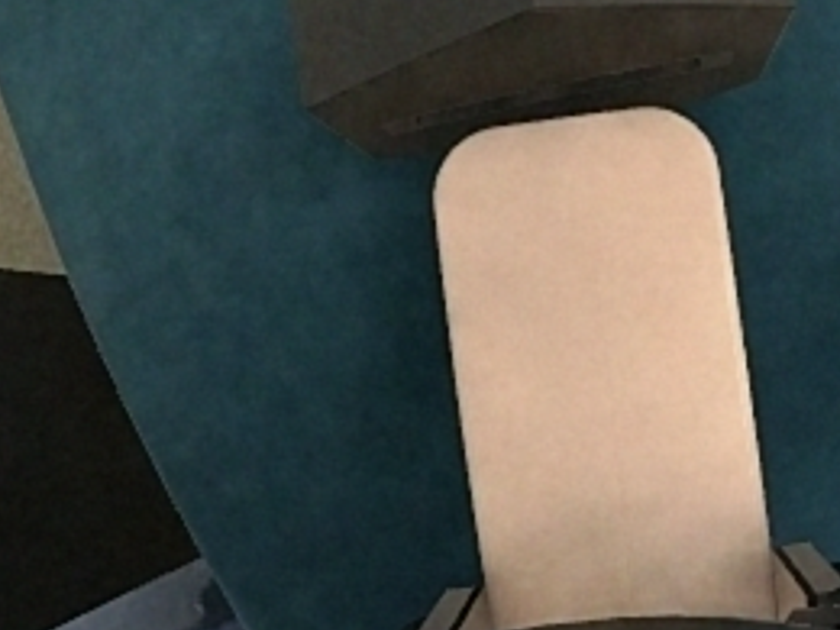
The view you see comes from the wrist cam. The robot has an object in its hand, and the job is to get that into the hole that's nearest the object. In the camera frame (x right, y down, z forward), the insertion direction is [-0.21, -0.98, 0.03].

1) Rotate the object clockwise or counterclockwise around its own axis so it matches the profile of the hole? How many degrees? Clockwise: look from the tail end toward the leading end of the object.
0 degrees
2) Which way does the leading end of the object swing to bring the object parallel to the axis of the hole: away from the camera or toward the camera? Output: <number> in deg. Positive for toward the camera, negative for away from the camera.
1
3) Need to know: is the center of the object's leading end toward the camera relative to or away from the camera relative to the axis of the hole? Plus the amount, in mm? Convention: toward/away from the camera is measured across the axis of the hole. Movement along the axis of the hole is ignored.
Can't tell exactly from this view: somewhere between 11.0 mm toward and 0.0 mm. I'd look again from closer, or from another side.
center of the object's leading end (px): (567, 118)
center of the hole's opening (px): (558, 91)
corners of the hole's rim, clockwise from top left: (411, 117), (702, 56), (699, 69), (421, 127)
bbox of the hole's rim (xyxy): [411, 56, 702, 127]
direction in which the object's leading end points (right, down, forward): [-0.14, -0.99, 0.05]
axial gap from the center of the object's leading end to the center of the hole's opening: 5.9 mm
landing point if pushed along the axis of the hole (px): (560, 87)
